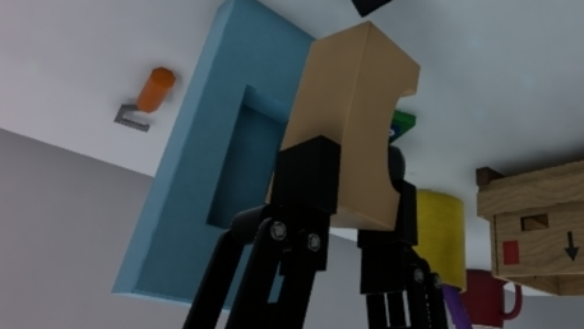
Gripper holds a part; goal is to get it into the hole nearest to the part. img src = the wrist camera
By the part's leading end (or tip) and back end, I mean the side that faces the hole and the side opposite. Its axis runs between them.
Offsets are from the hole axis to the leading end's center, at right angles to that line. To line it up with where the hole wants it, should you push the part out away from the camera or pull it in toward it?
Pull in
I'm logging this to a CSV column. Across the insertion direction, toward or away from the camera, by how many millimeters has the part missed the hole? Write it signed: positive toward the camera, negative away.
-2
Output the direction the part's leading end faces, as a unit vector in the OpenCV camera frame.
[-0.73, 0.15, 0.67]
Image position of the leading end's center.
[320, 133]
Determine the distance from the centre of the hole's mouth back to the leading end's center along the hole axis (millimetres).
38 mm
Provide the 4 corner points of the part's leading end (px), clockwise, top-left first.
[310, 42], [362, 81], [329, 227], [263, 202]
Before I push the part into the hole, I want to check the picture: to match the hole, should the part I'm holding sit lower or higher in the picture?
lower
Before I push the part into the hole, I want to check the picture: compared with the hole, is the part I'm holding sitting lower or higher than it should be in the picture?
higher
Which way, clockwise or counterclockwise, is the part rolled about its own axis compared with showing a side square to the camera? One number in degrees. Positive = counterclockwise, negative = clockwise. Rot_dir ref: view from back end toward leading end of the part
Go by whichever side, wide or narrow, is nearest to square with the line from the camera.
-31
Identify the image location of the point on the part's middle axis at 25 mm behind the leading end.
[373, 124]
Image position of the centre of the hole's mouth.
[260, 161]
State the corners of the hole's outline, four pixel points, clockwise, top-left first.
[246, 83], [302, 113], [275, 244], [205, 223]
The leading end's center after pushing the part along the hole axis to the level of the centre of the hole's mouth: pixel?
[263, 156]
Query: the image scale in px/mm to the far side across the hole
2.1
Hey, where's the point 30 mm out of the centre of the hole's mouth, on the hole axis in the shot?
[304, 143]
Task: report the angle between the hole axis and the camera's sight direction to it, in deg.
34°
